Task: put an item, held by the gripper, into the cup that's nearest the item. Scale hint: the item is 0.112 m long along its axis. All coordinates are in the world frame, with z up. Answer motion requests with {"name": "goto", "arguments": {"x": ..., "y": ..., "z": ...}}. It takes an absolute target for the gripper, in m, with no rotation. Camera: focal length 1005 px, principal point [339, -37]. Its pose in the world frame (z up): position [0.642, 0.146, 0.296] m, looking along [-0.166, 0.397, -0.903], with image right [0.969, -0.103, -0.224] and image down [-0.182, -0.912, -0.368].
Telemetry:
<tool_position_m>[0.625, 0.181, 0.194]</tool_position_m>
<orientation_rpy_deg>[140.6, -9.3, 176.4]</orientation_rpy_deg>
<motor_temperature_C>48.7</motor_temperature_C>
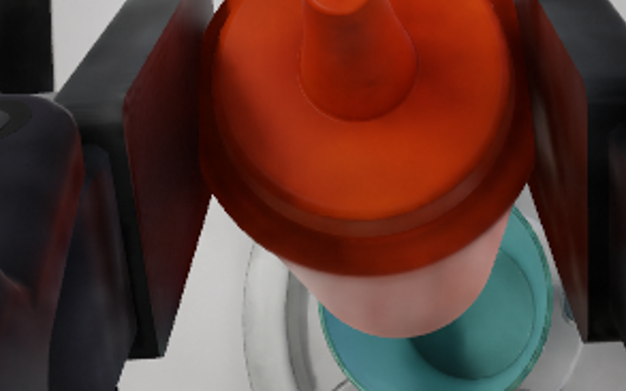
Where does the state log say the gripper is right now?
[0.625, 0.181, 0.194]

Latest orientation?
[140.6, -9.3, 176.4]
